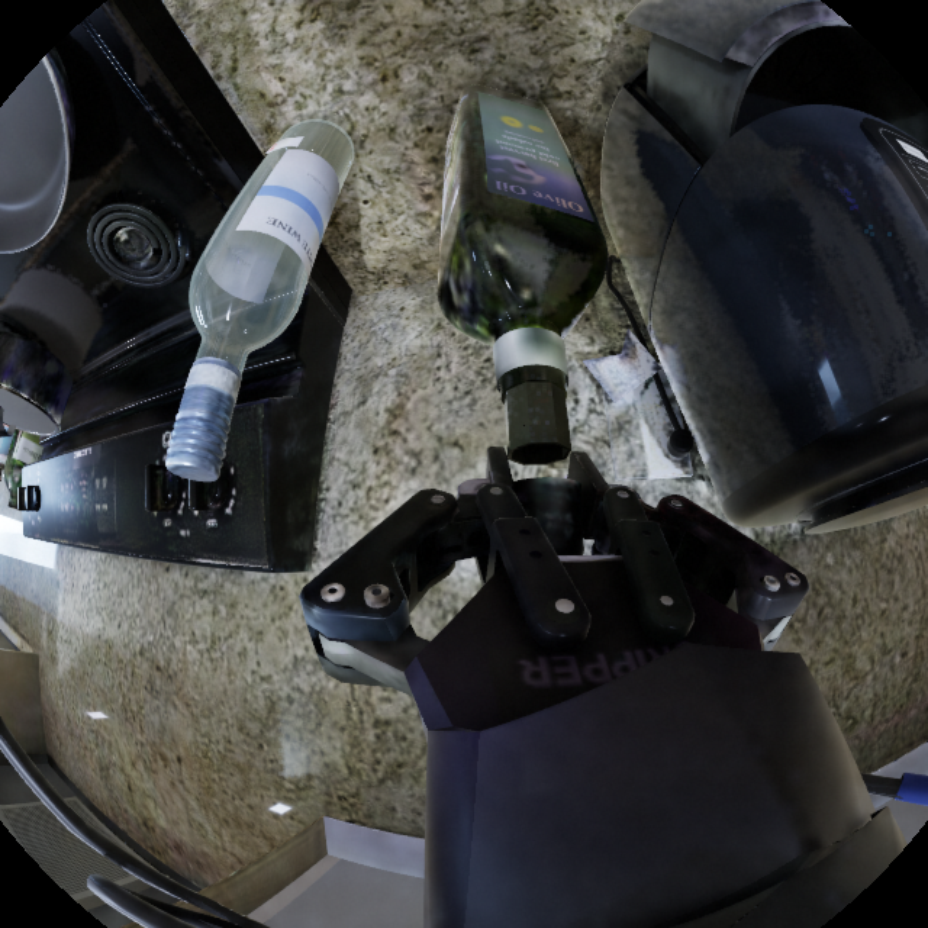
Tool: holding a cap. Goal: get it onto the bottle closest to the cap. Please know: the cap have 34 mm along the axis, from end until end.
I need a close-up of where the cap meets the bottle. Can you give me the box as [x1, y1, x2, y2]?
[480, 410, 630, 560]
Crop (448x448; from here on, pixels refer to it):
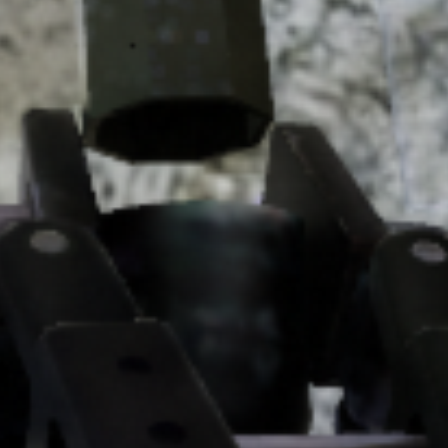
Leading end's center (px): (189, 231)
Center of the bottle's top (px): (177, 132)
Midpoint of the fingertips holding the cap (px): (168, 175)
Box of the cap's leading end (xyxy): [72, 200, 304, 257]
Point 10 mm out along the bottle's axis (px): (182, 206)
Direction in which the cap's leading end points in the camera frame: [0.02, -0.95, 0.30]
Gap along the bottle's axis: 11.1 mm
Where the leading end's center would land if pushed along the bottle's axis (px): (183, 152)
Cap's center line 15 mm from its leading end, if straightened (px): (195, 343)

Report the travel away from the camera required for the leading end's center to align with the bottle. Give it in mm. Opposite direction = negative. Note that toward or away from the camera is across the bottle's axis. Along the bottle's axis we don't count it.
-7.6

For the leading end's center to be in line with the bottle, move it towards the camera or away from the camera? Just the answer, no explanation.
Towards

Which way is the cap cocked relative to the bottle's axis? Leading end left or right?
Right

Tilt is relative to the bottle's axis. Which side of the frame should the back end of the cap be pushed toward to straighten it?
Right

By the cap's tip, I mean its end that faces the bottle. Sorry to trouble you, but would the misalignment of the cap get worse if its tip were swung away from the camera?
No
